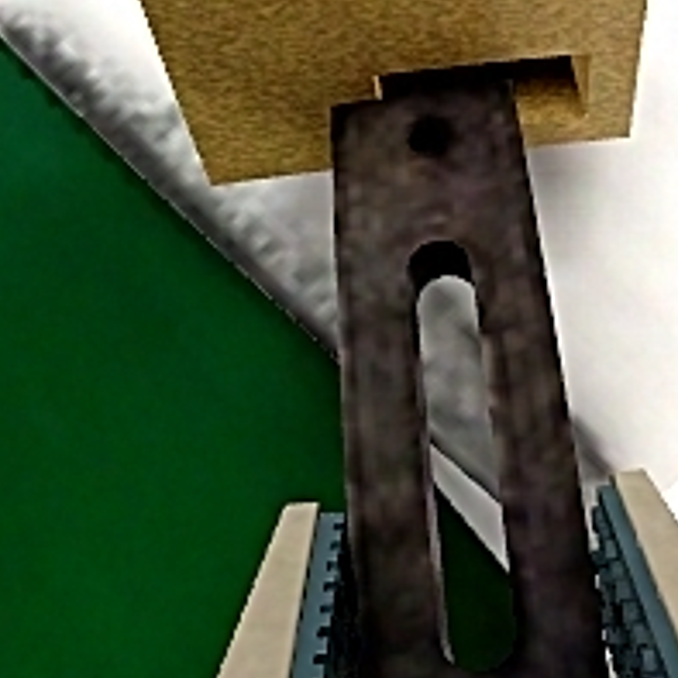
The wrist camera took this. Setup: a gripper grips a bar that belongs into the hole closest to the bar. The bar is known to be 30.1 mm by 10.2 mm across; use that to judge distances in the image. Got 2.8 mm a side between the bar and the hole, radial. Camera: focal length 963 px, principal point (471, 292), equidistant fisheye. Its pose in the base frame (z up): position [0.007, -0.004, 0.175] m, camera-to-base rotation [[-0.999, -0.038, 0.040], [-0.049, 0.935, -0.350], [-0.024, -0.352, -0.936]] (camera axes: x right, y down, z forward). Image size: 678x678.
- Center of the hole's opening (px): (484, 96)
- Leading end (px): (425, 111)
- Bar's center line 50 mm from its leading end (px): (453, 382)
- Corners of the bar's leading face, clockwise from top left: (330, 106), (511, 77), (515, 117), (343, 144)
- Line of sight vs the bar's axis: 48.8°
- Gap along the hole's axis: 1.6 mm
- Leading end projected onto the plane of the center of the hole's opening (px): (424, 104)
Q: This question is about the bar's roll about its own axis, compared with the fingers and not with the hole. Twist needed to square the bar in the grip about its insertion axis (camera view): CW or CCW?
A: CW
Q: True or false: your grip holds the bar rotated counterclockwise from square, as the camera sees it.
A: True
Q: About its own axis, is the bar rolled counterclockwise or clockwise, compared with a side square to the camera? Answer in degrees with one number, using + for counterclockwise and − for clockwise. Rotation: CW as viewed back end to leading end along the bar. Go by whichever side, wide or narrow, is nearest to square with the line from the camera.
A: 4.4
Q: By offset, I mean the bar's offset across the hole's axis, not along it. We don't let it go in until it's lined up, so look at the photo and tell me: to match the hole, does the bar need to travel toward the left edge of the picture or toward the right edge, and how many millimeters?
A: Toward the right edge, 10.2 mm
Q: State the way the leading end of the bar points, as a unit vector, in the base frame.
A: [0.16, -0.97, -0.17]
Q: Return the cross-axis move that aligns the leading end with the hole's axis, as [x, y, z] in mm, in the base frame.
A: [-10.0, -1.7, 0.1]
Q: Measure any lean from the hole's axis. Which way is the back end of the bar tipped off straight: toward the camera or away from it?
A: The back end is tipped away from the camera.
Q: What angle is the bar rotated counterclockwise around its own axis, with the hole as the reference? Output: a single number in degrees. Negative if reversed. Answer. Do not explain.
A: 3.9
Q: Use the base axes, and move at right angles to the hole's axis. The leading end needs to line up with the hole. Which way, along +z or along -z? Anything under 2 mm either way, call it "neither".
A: neither
